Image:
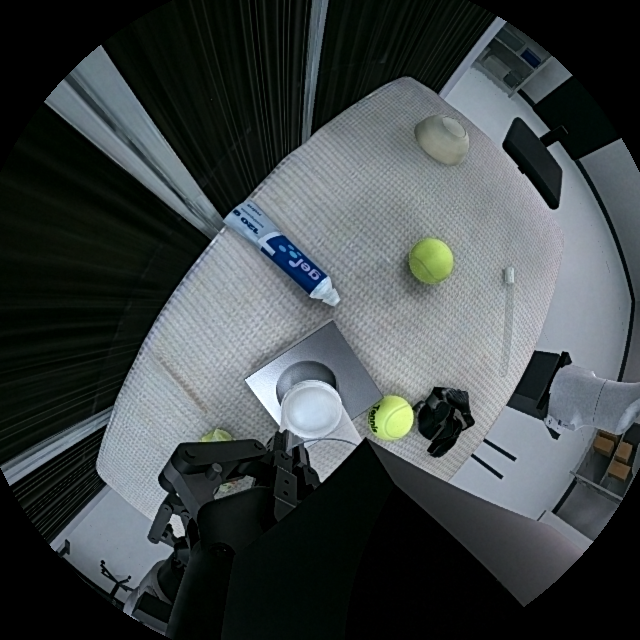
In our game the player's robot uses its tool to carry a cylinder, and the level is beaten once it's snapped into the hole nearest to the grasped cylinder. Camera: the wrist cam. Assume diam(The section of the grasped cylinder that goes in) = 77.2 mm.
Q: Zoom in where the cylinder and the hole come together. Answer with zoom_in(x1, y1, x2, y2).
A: zoom_in(210, 340, 430, 560)
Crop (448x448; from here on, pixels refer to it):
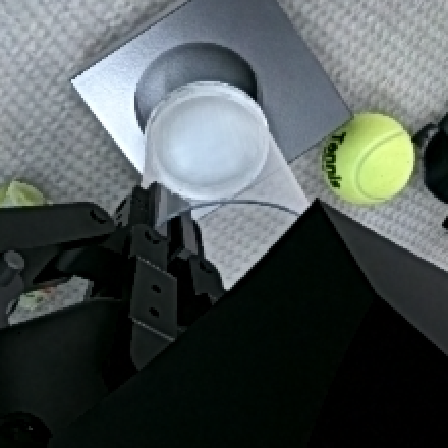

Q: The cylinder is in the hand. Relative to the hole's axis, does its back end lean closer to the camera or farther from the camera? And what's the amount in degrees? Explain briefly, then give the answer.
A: Leading end at (206, 139)
50 mm back along its center line: (213, 175)
If it were straight, that would be at (213, 174)
The difference has a component of 1.6 px farther from the camera
At about 1.66 px/mm, that's 1.6 / 1.66 = 1.0 mm
Its back end leans asin(1.0 / 50) = 1° that way, so its leading end points closer to the camera
=> Farther, 1°

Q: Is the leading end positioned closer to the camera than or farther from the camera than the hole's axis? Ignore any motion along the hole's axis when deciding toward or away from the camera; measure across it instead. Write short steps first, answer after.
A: Leading end at (206, 139), hole at (199, 105)
Gap along the axis ≈ 1.0 mm
Pushed straight in, it lands at (206, 139)
Its miss has a component of 34.7 px farther from the camera
Scale that way ≈ 1.5 px/mm
Offset = 34.7 / 1.5 = 23.1 mm
=> Farther

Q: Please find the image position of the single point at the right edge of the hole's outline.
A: (262, 93)

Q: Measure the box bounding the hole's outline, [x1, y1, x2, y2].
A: [134, 42, 263, 163]

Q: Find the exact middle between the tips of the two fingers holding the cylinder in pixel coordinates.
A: (156, 217)

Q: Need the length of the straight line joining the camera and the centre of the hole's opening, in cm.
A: 30.6 cm

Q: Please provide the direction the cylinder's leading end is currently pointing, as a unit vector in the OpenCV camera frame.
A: [-0.10, -0.04, 0.99]

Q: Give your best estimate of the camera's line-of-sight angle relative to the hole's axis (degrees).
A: 18°
